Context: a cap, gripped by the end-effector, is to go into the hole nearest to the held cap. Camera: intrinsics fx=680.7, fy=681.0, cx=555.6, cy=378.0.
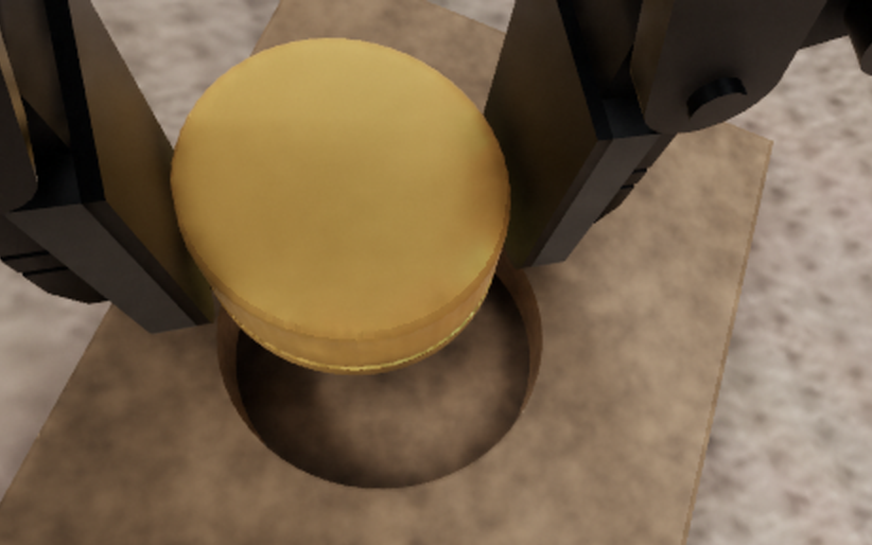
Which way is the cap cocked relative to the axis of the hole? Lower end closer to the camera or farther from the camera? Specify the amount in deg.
4° farther
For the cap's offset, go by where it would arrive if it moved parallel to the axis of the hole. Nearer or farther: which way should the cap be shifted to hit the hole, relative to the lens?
Nearer
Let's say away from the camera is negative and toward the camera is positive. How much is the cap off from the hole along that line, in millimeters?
-12.9 mm
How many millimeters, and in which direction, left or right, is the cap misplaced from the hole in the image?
2.8 mm, left
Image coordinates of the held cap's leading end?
x=356, y=239
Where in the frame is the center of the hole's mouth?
x=387, y=330
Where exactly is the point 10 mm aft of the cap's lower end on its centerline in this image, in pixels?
x=353, y=208
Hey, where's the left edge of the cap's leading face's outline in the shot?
x=203, y=247
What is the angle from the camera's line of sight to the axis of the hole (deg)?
20
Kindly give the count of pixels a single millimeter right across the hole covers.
7.1
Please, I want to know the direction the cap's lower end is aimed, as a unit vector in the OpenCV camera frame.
[-0.23, 0.21, 0.95]
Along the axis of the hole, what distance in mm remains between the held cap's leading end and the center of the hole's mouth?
3.6 mm
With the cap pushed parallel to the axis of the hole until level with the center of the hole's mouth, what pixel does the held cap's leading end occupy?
x=358, y=250
